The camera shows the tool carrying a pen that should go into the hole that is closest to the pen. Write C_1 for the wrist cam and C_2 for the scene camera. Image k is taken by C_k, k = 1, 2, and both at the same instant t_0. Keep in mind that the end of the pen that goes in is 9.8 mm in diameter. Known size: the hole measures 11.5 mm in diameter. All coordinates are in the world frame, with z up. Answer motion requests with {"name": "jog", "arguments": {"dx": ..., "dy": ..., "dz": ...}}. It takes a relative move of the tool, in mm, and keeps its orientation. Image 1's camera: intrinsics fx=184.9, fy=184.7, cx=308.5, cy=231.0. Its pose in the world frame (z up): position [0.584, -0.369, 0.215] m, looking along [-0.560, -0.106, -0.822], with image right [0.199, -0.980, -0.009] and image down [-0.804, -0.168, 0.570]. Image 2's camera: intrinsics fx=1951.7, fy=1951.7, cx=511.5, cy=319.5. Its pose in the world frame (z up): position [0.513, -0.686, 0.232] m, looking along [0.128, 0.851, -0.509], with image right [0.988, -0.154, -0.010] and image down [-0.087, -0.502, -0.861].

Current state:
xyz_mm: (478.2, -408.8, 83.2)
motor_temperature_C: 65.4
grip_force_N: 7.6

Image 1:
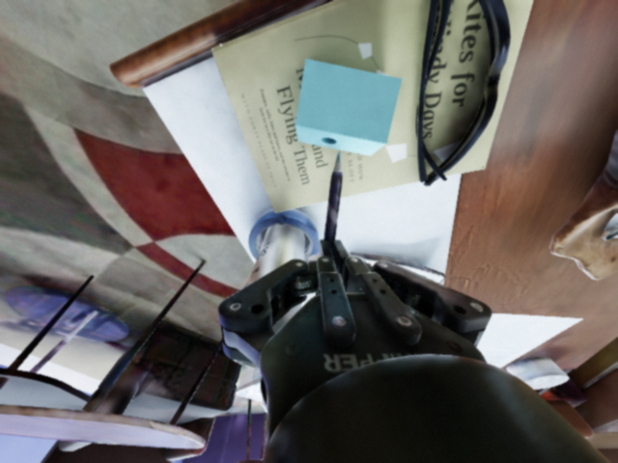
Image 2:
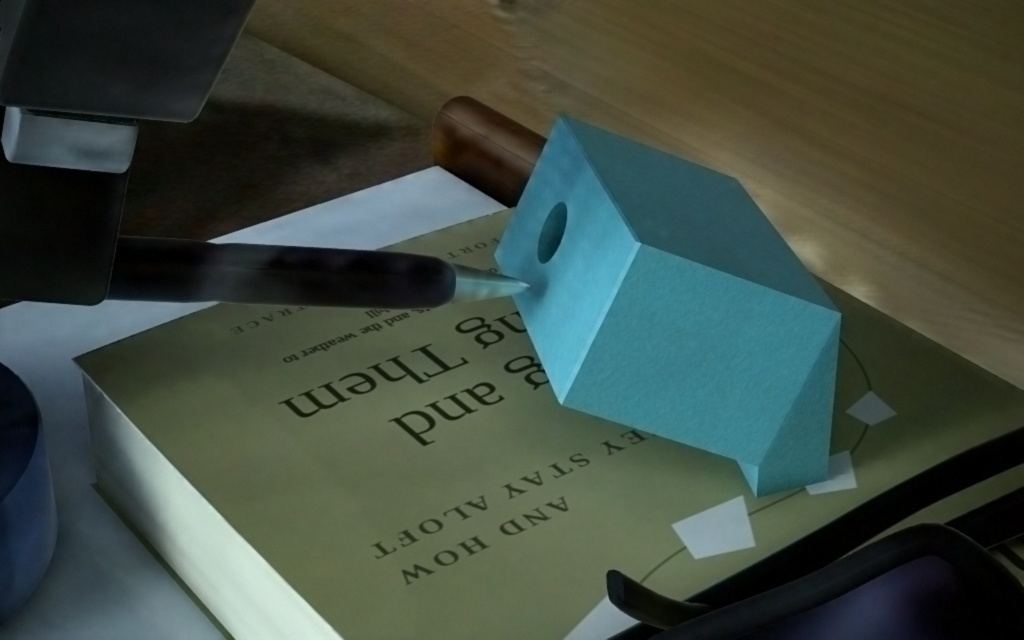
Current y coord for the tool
-408.8
